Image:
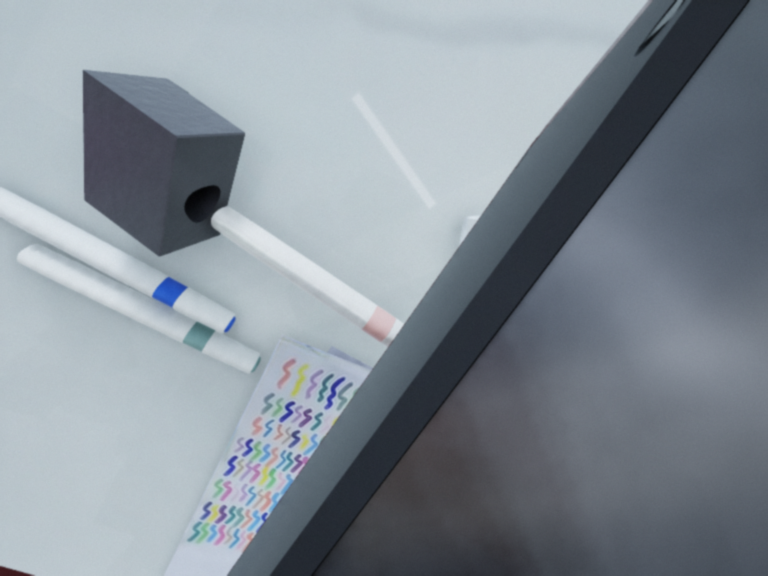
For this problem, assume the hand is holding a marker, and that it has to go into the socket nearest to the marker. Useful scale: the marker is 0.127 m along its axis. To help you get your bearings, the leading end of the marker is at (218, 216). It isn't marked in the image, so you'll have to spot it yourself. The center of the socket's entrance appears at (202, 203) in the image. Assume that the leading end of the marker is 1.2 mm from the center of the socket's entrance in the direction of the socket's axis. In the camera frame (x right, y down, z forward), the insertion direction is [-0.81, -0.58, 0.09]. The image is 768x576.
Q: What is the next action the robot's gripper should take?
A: Tilt the marker's tail end 9° toward the camera, pivoting on its leading end. Move the marker 12.9 mm toward the camera. Then guide it straight in.

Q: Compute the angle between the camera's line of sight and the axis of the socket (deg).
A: 56°

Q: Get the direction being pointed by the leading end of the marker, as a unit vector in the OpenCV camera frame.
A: [-0.82, -0.56, -0.07]

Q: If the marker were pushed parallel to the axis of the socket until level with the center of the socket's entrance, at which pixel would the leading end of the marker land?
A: (216, 214)

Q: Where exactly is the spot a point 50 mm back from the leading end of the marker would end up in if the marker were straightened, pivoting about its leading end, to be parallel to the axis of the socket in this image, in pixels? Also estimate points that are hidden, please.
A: (303, 277)
